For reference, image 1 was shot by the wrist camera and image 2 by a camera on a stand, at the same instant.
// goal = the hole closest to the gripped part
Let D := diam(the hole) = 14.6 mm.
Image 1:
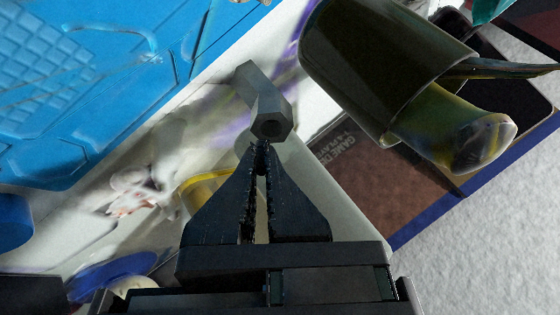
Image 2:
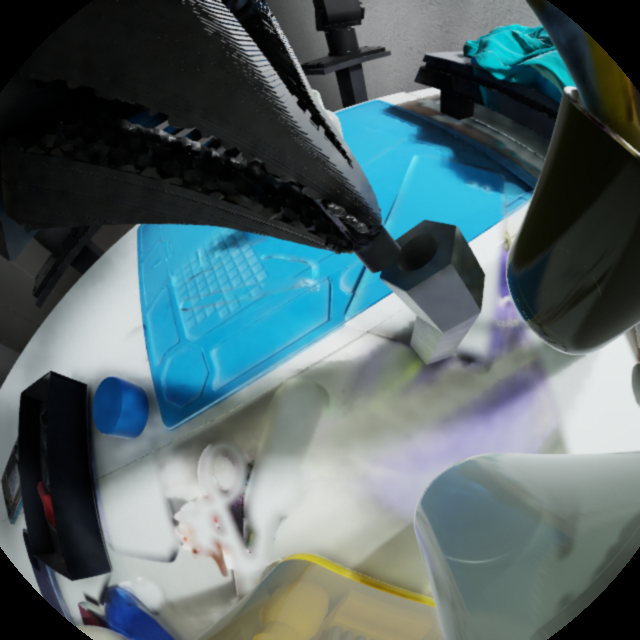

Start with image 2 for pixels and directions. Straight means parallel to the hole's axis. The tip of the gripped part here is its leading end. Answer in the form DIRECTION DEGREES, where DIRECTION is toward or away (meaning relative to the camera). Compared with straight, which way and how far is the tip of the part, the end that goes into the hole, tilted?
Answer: toward 10
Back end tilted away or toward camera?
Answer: away
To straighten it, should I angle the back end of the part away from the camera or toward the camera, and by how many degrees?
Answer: Toward the camera, 10 degrees
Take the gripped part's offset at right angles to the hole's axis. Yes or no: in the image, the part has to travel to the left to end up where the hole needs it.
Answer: No
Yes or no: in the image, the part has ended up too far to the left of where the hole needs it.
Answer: Yes
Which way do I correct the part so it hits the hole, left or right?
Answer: right
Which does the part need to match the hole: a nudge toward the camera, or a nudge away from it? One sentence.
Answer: It needs a nudge away from the camera.
